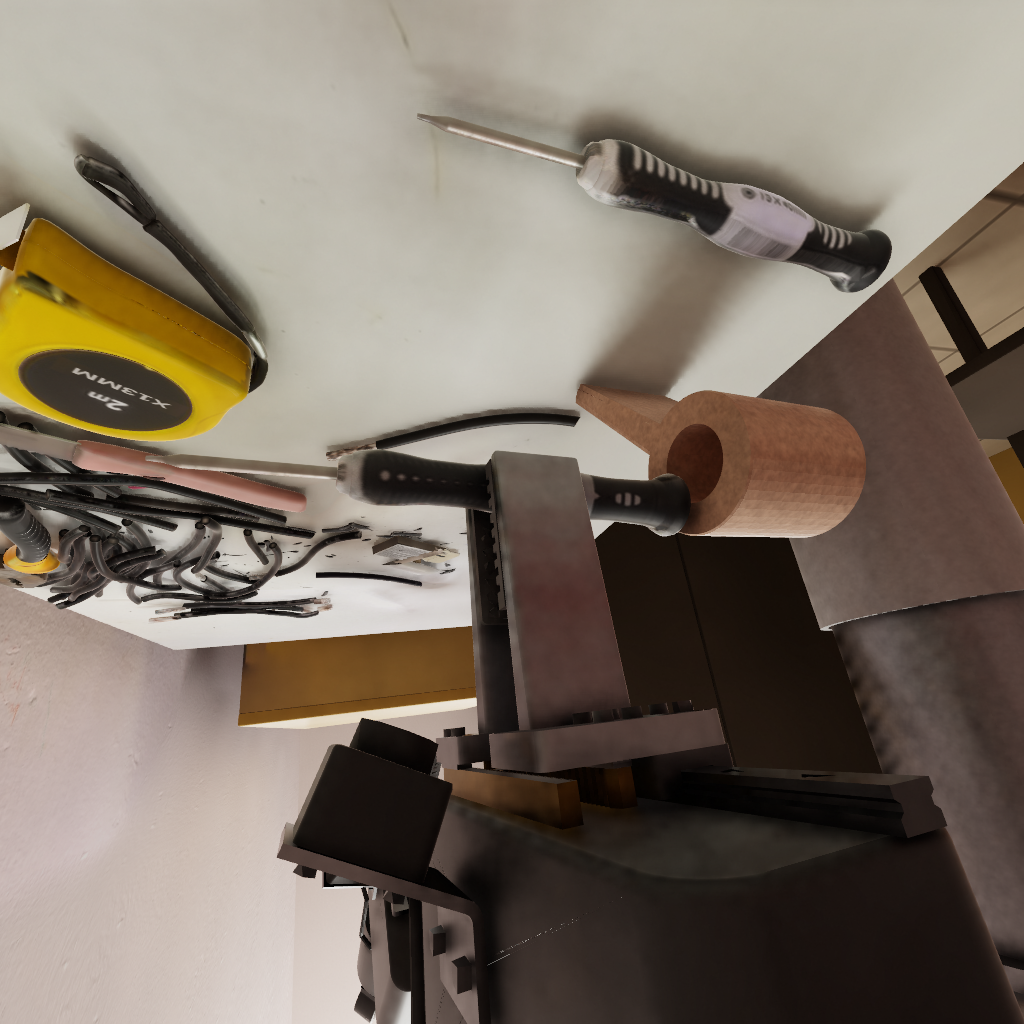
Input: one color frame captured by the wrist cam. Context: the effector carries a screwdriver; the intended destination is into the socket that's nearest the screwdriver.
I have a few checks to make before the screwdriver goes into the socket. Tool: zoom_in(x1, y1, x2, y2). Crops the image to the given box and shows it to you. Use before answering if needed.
zoom_in(520, 370, 800, 650)
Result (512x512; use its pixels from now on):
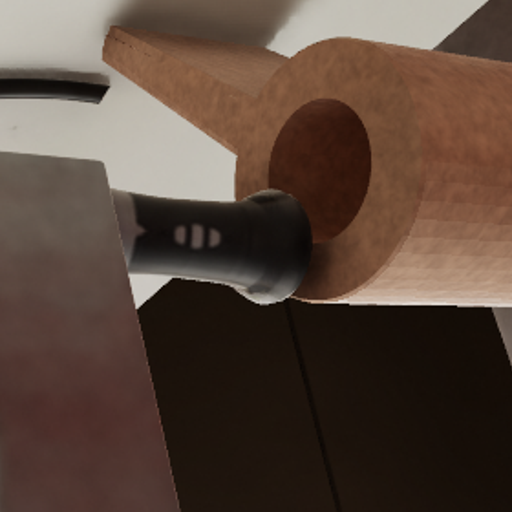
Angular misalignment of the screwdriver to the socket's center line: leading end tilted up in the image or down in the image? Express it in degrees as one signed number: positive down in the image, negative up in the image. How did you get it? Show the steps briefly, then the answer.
Leading end at (279, 247)
20 mm back along its center line: (181, 238)
If it were straight, that would be at (182, 243)
The difference has a component of 4.9 px up in the image
At about 6.05 px/mm, that's 4.9 / 6.05 = 0.8 mm
Its tail end leans asin(0.8 / 20) = 2° that way, so its leading end points down in the image
Final answer: 2
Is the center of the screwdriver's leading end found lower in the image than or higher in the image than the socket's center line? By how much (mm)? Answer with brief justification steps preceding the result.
Leading end at (279, 247), socket at (315, 171)
Gap along the axis ≈ 0.8 mm
Pushed straight in, it lands at (282, 248)
Its miss has a component of 78.8 px down in the image
Scale that way ≈ 5.9 px/mm
Offset = 78.8 / 5.9 = 13.4 mm
Final answer: 13.4 mm lower
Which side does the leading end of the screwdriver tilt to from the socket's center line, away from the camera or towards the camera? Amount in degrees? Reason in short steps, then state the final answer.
Leading end at (279, 247)
20 mm back along its center line: (181, 238)
If it were straight, that would be at (182, 243)
The difference has a component of 1.2 px away from the camera
At about 3.5 px/mm, that's 1.2 / 3.5 = 0.3 mm
Its tail end leans asin(0.3 / 20) = 1° that way, so its leading end points towards the camera
Final answer: 1 degree towards
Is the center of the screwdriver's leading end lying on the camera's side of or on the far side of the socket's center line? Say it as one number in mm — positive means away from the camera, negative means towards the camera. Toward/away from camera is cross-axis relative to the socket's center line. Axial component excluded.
6.4
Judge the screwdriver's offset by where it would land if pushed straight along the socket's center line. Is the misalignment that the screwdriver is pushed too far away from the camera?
Yes
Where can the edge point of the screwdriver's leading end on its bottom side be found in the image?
(272, 302)
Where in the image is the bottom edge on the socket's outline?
(309, 243)
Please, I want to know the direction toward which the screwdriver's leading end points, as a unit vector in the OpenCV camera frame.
[0.93, 0.07, 0.37]
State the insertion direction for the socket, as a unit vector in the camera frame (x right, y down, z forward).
[0.92, 0.03, 0.38]
